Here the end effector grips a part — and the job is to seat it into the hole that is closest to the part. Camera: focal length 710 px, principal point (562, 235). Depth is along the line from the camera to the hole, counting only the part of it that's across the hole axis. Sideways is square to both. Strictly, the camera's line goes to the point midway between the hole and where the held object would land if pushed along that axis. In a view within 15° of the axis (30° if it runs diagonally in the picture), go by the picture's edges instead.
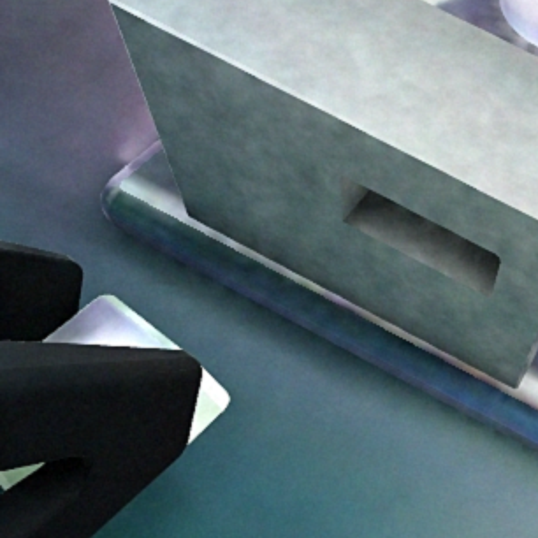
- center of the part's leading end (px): (168, 342)
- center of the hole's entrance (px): (417, 238)
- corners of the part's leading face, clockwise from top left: (105, 288), (201, 364), (234, 398), (141, 323)
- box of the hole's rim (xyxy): [339, 173, 501, 298]
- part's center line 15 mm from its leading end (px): (70, 426)
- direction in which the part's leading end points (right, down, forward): [0.58, -0.66, 0.49]
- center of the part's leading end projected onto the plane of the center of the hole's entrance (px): (307, 192)

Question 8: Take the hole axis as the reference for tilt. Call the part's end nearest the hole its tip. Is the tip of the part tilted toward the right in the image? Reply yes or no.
yes

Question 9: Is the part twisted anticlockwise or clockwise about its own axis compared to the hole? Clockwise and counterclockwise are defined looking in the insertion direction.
anticlockwise

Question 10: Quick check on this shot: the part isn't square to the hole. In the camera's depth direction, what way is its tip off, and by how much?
Toward the camera, 9°

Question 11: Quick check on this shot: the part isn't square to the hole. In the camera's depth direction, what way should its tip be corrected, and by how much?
Away from the camera, 9°

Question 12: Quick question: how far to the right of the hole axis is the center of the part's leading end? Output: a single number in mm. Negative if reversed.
-18
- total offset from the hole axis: 21 mm
